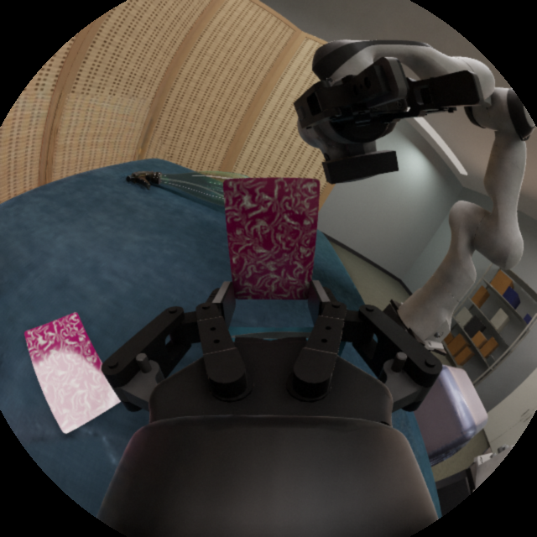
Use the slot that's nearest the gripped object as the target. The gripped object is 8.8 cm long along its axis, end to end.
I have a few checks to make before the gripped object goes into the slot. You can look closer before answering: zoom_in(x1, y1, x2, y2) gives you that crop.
zoom_in(150, 140, 420, 410)
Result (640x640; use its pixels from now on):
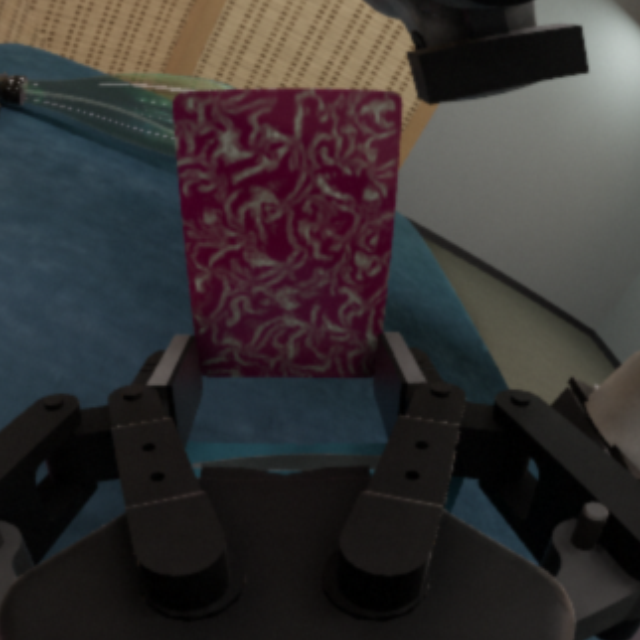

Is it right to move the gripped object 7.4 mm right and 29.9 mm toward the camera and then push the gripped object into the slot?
Yes. It's already straight, so go ahead.

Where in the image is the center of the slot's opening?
(311, 462)

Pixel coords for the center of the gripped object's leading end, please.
(288, 377)

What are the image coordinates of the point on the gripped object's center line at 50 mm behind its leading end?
(288, 230)

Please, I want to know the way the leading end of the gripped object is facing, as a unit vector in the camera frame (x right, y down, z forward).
[0.01, 0.86, 0.50]

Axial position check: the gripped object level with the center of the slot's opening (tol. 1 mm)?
No

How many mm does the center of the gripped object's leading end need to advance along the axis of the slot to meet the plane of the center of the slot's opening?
6.3 mm

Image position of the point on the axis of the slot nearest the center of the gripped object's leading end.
(311, 446)

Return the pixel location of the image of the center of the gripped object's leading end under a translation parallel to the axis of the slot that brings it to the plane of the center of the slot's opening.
(288, 392)
